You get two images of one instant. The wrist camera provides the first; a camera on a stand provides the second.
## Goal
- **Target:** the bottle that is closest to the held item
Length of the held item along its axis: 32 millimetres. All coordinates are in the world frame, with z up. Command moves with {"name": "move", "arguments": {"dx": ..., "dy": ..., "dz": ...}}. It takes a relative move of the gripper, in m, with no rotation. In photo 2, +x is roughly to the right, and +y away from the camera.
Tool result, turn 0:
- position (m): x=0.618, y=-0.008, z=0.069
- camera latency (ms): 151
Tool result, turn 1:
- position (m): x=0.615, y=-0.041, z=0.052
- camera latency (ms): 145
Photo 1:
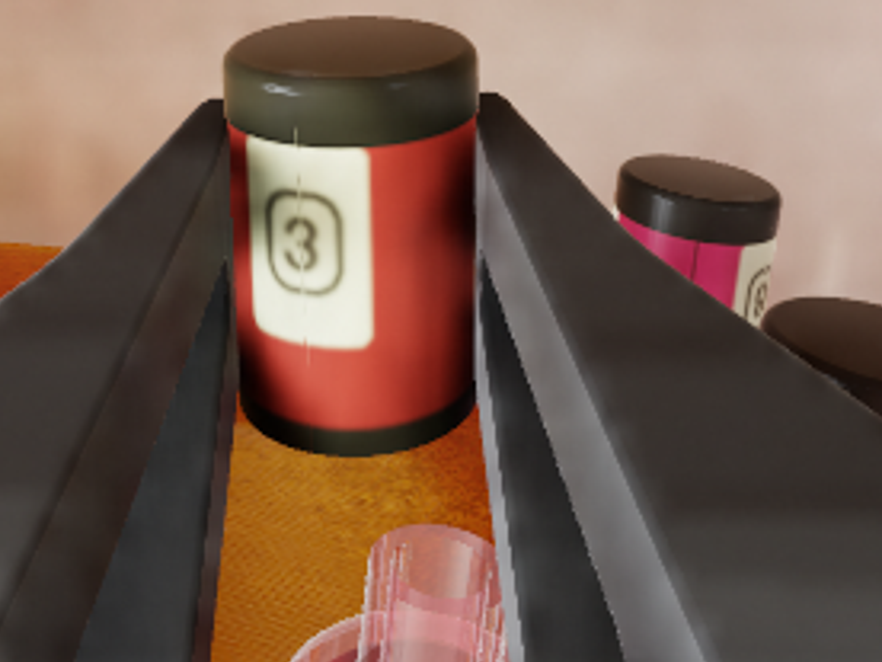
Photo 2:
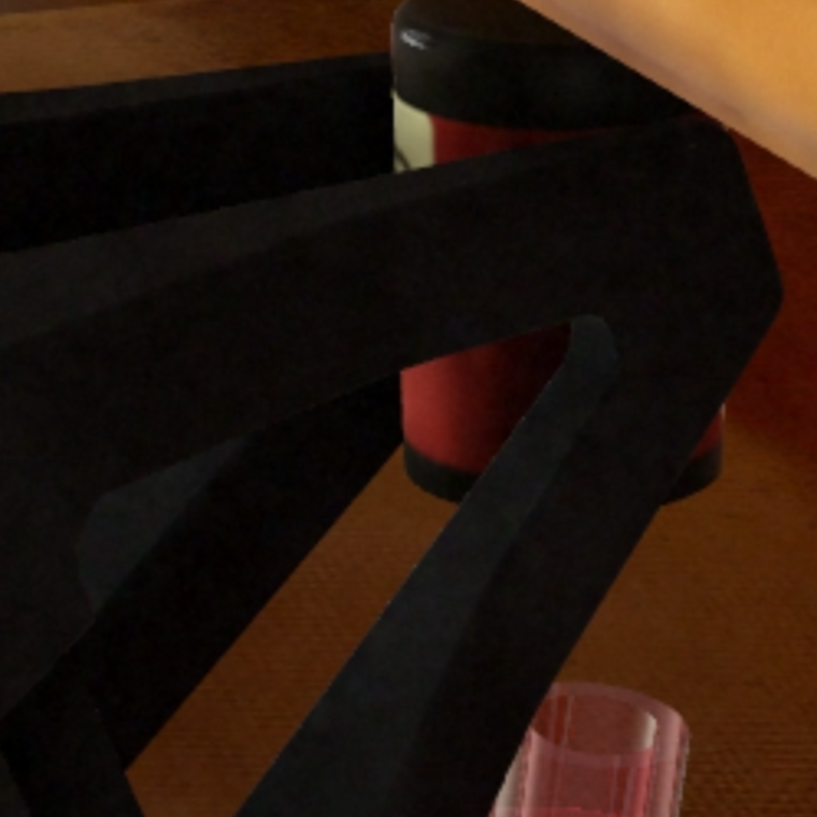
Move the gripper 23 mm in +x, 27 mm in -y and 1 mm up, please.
{"name": "move", "arguments": {"dx": 0.023, "dy": -0.027, "dz": 0.001}}

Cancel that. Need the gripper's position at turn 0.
x=0.618, y=-0.008, z=0.069

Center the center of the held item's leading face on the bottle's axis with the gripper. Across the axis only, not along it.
{"name": "move", "arguments": {"dx": 0.004, "dy": -0.008, "dz": 0.000}}

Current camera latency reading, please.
145 ms
